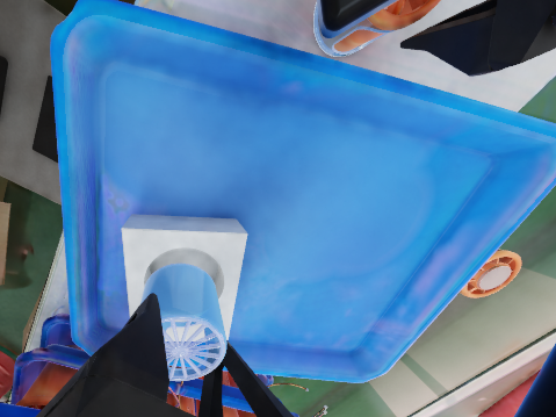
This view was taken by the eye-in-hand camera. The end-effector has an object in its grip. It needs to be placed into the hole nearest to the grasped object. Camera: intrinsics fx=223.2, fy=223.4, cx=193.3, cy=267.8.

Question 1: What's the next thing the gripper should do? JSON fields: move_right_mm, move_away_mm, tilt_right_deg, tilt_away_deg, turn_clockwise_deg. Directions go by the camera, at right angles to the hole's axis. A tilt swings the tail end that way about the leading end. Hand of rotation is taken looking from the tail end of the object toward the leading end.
{"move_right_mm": 3.4, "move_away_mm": -8.3, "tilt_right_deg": 0, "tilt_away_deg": 0, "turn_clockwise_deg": 0}

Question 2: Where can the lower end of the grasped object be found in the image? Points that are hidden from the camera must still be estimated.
(180, 295)

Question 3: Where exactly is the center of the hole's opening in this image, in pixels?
(184, 284)

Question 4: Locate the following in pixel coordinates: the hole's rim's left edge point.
(144, 285)

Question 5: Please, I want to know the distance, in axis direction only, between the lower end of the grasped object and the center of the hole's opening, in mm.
2

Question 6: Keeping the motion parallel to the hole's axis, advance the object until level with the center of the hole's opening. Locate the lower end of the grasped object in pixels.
(180, 293)

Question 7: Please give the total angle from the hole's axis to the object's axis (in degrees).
1

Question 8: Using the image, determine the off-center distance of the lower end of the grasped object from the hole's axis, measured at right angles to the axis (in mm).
9
